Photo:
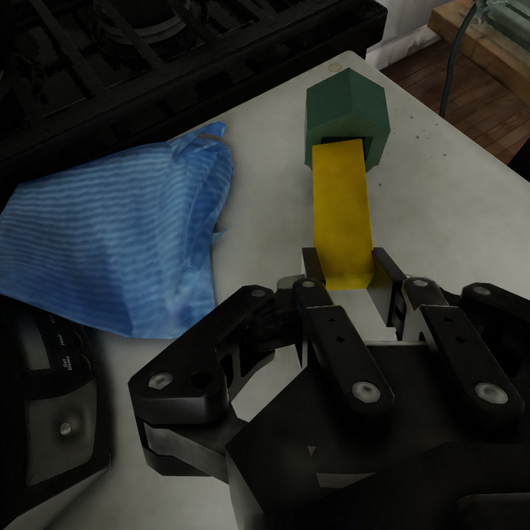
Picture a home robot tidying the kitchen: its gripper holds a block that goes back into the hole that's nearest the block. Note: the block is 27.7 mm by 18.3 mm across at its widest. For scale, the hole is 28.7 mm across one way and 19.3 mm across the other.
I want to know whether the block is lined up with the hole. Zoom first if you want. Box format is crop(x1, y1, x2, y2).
crop(230, 130, 440, 340)
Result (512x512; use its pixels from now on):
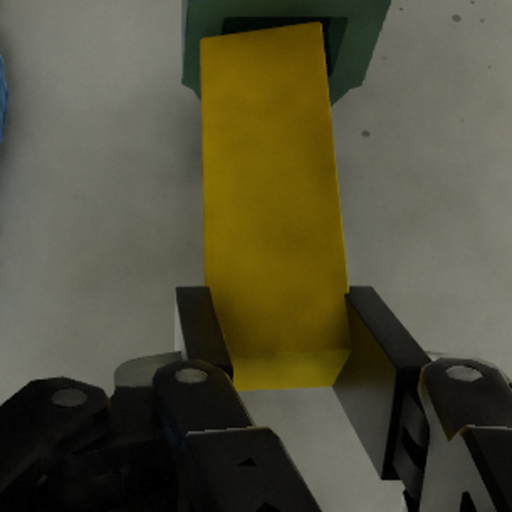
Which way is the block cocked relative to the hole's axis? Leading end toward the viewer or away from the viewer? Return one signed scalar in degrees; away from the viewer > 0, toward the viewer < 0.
0
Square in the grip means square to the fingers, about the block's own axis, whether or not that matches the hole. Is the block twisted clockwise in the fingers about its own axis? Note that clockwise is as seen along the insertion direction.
No
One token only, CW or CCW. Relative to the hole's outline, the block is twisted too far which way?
CCW
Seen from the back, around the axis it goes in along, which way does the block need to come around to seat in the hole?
Clockwise
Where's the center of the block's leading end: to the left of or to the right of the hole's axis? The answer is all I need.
Left
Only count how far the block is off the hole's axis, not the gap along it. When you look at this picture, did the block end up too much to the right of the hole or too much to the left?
left
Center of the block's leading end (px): (261, 56)
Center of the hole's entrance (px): (279, 47)
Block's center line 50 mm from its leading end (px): (272, 231)
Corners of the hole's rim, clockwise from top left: (223, 17), (349, 16), (331, 76), (216, 76)
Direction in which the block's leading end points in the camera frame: [0.05, -0.90, 0.44]
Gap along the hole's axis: 2.3 mm
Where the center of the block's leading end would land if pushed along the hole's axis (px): (261, 49)
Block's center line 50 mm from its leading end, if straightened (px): (271, 231)
